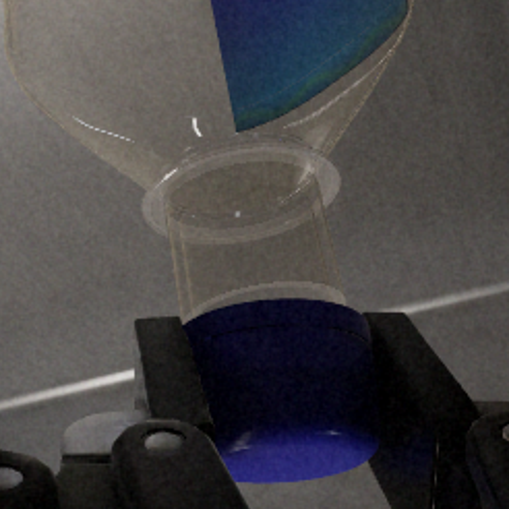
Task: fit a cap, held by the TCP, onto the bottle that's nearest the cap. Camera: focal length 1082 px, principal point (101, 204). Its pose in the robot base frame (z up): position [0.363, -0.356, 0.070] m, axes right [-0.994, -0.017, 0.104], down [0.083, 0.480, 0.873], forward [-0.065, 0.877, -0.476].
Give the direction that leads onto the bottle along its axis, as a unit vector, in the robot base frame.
[0.00, 0.00, -1.00]
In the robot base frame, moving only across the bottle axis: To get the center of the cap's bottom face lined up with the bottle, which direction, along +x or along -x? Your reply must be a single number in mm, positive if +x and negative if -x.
0.7
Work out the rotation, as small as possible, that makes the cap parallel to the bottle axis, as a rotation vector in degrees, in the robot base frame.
[1, -4, 0]
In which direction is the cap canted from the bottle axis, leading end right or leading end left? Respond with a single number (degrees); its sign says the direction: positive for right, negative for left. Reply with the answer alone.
4
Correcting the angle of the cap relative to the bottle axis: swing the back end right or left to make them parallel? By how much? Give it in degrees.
right, 4°
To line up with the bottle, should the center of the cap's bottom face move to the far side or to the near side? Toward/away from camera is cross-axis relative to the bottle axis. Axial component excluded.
near side
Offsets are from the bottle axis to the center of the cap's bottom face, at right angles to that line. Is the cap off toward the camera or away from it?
away
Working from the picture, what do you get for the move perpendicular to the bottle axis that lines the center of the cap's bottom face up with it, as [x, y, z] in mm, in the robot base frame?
[0.7, -1.7, 0.0]
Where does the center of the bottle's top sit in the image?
(263, 316)
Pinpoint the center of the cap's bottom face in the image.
(269, 335)
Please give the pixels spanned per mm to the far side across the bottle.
2.4
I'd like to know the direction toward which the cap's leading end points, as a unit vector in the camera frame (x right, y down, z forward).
[-0.03, -0.89, 0.46]
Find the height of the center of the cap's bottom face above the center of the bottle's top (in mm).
2.5 mm
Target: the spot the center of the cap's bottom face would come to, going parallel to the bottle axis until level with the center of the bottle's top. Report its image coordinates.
(266, 320)
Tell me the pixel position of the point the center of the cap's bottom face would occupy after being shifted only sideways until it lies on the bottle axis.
(266, 331)
